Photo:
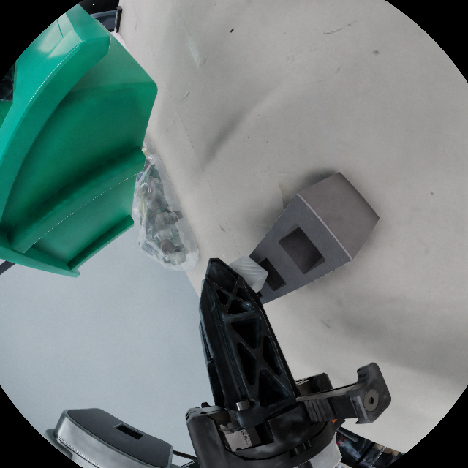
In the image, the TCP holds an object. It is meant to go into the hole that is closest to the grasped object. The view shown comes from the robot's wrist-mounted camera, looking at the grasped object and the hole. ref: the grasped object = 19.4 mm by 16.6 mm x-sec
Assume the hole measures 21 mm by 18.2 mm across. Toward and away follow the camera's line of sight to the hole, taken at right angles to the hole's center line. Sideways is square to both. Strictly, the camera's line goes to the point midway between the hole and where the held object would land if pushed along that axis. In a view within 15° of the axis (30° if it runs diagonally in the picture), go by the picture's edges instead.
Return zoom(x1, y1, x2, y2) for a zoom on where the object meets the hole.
zoom(210, 220, 310, 320)
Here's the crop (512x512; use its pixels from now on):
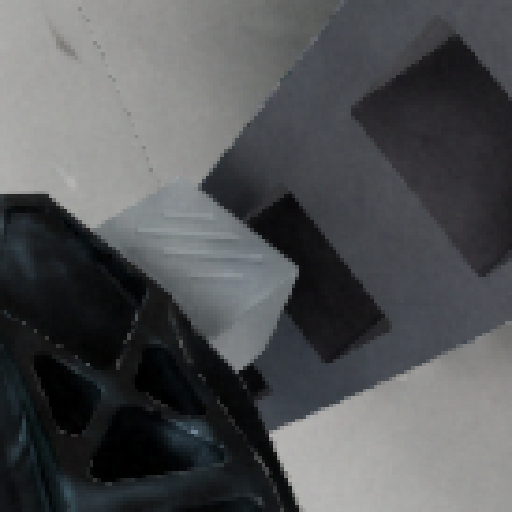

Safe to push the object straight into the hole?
Not yet. Swing the object's back end 11.2° farther from the camera, pivoting on its leading end. Roll it 19.8° clockwise, as seen from its back end. Shift the object 7 mm down in the image and 7 mm closer to the camera. Then push it straight in.

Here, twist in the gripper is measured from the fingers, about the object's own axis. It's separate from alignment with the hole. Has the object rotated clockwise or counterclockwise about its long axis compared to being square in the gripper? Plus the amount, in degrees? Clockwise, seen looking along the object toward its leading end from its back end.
Counterclockwise, 6.4°

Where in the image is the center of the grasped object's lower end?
(225, 263)

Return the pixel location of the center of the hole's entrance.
(305, 278)

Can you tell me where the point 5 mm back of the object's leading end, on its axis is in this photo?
(198, 282)

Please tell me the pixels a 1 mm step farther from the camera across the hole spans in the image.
4.2

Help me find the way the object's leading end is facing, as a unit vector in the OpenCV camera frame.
[0.70, -0.34, 0.62]

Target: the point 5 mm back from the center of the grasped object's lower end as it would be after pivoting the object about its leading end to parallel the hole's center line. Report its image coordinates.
(195, 284)

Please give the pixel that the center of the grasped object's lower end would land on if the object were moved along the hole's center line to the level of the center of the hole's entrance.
(248, 247)
